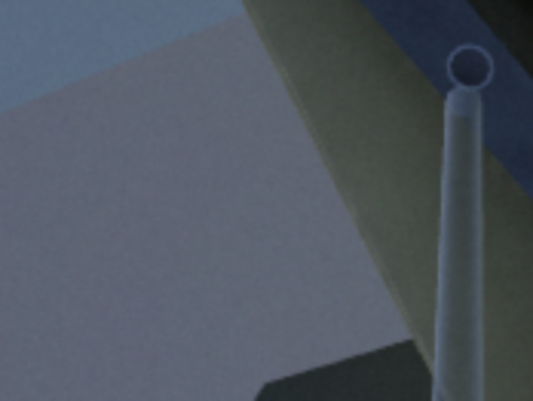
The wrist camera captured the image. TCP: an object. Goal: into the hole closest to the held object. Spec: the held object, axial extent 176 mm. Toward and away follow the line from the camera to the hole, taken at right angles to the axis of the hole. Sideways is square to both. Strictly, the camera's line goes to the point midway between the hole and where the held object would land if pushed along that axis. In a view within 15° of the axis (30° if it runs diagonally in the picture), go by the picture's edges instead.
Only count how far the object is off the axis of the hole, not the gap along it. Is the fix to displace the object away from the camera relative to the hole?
No

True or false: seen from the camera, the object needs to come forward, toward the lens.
True

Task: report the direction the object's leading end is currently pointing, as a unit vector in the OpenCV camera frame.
[0.00, -0.62, 0.78]

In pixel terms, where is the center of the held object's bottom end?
x=463, y=101

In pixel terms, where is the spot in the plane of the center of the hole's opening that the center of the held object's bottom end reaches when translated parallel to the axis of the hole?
x=466, y=93

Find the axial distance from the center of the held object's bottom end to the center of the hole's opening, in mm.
3.8

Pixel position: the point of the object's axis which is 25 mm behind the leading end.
x=462, y=181

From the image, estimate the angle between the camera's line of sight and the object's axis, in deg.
28.6

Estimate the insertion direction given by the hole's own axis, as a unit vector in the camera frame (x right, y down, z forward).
[0.13, -0.48, 0.87]

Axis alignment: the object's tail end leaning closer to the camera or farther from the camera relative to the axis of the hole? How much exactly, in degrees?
5.9 deg farther

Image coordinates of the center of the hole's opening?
x=470, y=67

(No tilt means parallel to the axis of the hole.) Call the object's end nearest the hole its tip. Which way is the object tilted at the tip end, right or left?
Left

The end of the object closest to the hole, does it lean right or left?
It leans left.

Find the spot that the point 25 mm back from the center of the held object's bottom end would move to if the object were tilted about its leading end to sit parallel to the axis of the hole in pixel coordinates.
x=440, y=156
